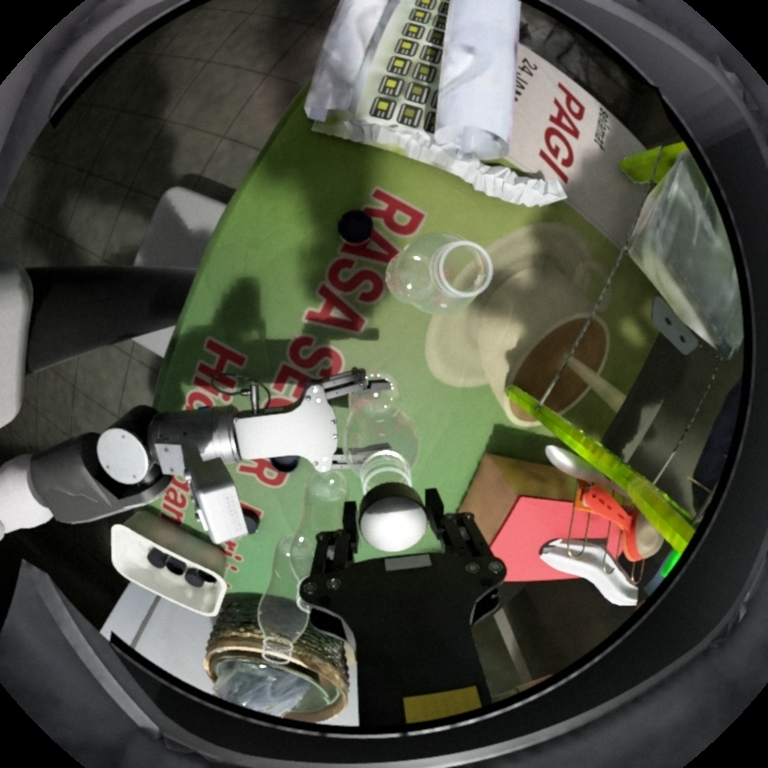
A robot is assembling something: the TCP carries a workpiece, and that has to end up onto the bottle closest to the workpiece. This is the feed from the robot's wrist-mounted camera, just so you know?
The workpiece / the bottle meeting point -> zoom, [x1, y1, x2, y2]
[320, 440, 440, 560]
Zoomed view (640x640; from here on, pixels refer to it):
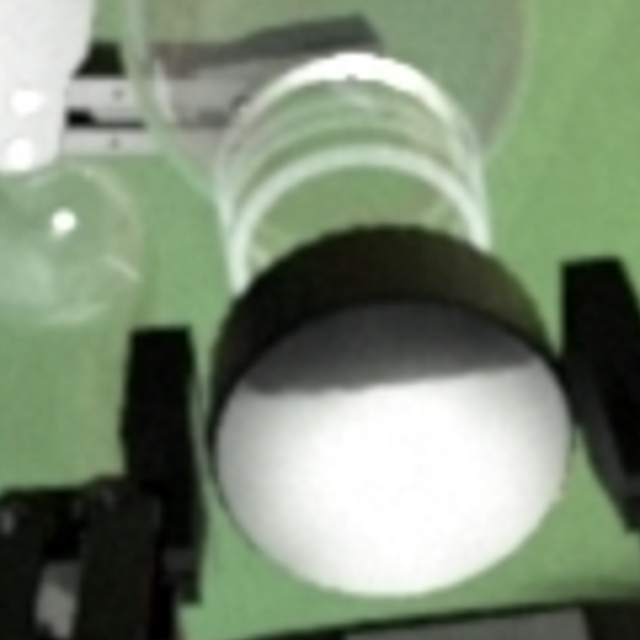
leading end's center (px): [380, 375]
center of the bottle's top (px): [361, 263]
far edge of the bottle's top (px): [376, 365]
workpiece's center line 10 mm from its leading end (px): [388, 419]
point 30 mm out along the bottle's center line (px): [383, 411]
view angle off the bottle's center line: 35 degrees
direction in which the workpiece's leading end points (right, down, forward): [-0.06, -0.14, 0.99]
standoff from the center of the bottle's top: 21.4 mm
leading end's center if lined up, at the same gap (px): [376, 365]
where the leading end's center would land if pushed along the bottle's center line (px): [365, 273]
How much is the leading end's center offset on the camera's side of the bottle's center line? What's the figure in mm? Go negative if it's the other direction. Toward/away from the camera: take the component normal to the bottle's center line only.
-1.7
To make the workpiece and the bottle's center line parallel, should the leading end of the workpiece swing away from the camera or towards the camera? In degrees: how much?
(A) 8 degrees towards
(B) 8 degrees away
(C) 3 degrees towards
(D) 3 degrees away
A
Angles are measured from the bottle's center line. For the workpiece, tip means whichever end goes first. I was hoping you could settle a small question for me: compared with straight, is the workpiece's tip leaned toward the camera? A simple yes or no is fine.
No
